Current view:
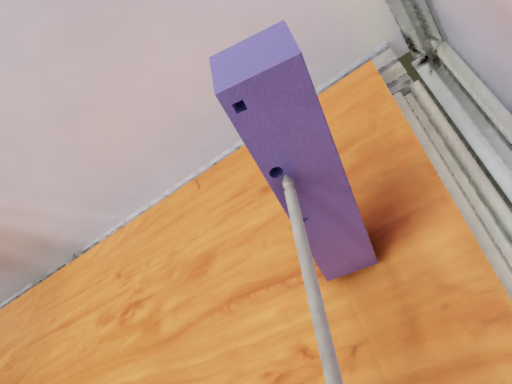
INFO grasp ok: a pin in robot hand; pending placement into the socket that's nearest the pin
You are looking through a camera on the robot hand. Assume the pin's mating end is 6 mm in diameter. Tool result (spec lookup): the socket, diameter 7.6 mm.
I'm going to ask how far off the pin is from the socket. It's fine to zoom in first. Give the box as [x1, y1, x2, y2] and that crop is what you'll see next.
[240, 130, 340, 230]
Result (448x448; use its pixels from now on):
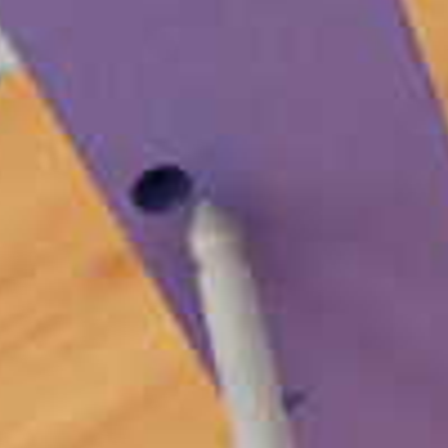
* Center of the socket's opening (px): [162, 190]
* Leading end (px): [207, 205]
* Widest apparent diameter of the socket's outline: 64 px
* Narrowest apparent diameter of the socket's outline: 46 px
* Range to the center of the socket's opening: 20.6 cm
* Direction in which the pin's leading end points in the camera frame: [-0.11, -0.72, 0.68]
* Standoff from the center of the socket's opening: 0.2 mm
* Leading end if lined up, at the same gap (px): [162, 191]
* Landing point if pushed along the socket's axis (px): [207, 204]

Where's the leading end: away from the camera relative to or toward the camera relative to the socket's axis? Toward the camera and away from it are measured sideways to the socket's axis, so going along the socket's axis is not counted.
Away

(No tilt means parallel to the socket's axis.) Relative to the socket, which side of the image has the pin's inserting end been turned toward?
Right
